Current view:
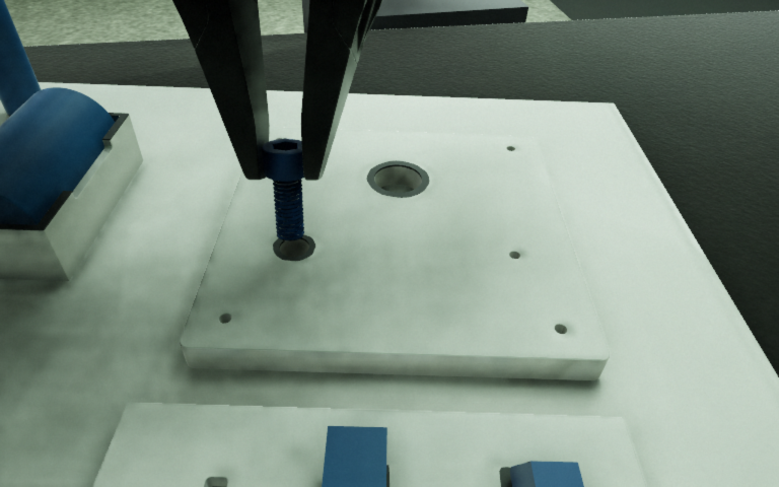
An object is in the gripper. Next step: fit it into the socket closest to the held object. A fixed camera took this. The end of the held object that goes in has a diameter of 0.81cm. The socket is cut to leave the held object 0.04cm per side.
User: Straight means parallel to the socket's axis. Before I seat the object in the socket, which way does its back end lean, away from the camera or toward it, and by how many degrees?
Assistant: Away from the camera, by 12 degrees.
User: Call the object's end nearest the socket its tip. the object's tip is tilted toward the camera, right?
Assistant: yes
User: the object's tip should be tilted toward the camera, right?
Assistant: no
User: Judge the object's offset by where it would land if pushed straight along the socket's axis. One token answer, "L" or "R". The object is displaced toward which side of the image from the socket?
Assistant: L
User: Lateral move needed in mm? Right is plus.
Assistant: 0.7 mm
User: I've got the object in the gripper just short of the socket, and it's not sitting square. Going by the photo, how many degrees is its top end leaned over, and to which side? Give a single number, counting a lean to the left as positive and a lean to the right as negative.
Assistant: -3°
